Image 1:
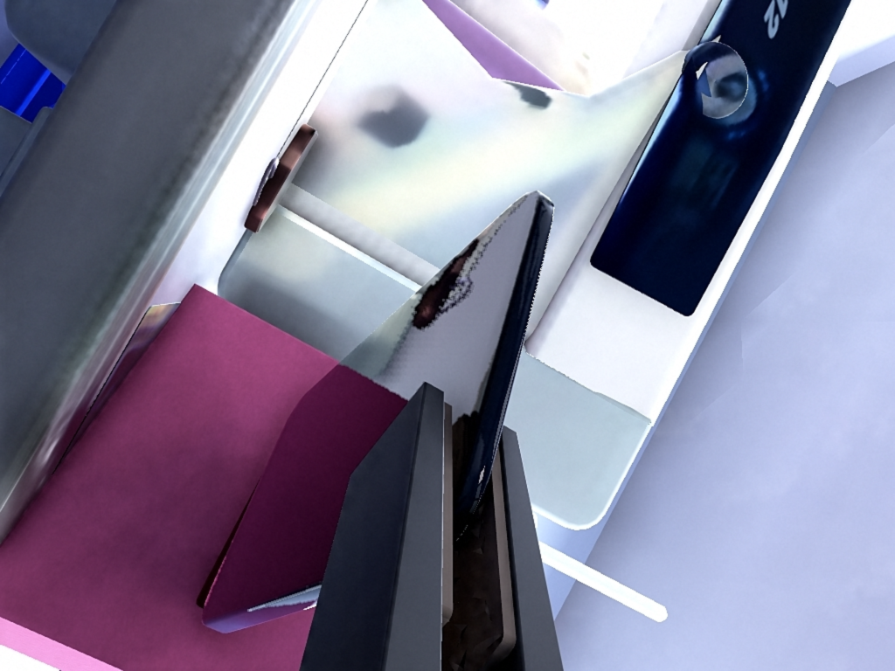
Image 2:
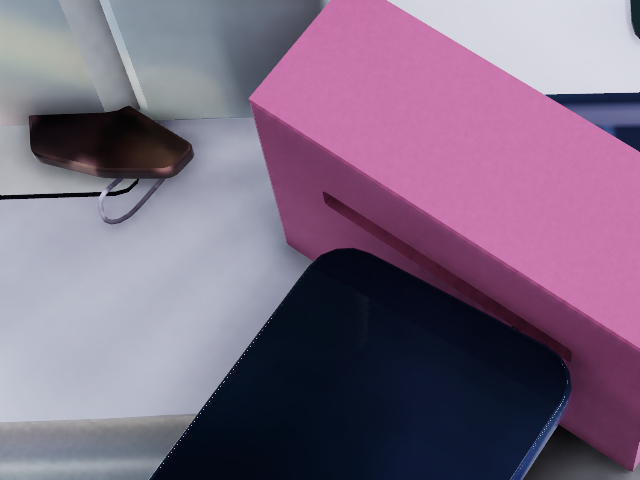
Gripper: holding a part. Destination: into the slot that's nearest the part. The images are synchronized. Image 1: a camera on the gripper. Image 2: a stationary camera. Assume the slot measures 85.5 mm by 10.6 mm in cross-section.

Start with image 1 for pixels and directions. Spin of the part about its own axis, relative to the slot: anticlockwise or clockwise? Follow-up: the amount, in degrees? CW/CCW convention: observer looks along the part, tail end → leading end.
4 deg anticlockwise
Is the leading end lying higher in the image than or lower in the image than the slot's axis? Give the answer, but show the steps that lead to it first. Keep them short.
Leading end at x=258, y=509, slot at x=267, y=495
Gap along the axis ≈ 4.6 mm
Pushed straight in, it lands at x=255, y=513
Its miss has a component of 20.0 px toward the bottom of the picture
Scale that way ≈ 2.77 px/mm
Offset = 20.0 / 2.77 = 7.2 mm
=> Lower
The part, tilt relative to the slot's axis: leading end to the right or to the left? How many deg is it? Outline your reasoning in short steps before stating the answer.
Leading end at x=258, y=509
50 mm back along its center line: x=310, y=473
If it were straight, that would be at x=298, y=454
The difference has a component of 14.3 px to the right
At about 3.41 px/mm, that's 14.3 / 3.41 = 4.2 mm
Its tail end leans asin(4.2 / 50) = 5° that way, so its leading end points to the left
=> 5 deg left
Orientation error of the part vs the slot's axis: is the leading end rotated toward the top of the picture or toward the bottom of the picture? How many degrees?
6 deg up
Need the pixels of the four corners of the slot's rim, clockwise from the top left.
x=303, y=395, x=327, y=408, x=224, y=618, x=193, y=604
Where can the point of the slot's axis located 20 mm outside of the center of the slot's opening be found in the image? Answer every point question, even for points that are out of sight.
x=282, y=475
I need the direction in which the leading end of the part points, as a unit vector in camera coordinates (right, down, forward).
[-0.50, 0.40, 0.77]
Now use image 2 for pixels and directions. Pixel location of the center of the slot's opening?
x=444, y=274
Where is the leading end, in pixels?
x=457, y=303
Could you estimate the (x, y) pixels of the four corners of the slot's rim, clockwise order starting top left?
x=321, y=188, x=572, y=350, x=570, y=363, x=325, y=204
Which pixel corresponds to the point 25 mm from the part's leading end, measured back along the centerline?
x=410, y=371
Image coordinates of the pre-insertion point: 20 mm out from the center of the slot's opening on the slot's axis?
x=402, y=329
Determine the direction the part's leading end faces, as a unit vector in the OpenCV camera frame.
[0.55, -0.74, 0.39]
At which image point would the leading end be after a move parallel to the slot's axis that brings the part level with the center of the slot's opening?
x=467, y=290
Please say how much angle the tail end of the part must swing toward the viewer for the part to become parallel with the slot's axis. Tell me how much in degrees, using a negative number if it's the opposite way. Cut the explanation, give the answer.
-7
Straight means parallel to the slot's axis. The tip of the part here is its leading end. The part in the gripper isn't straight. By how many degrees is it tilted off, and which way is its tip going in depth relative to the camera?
7°, tip away from the camera
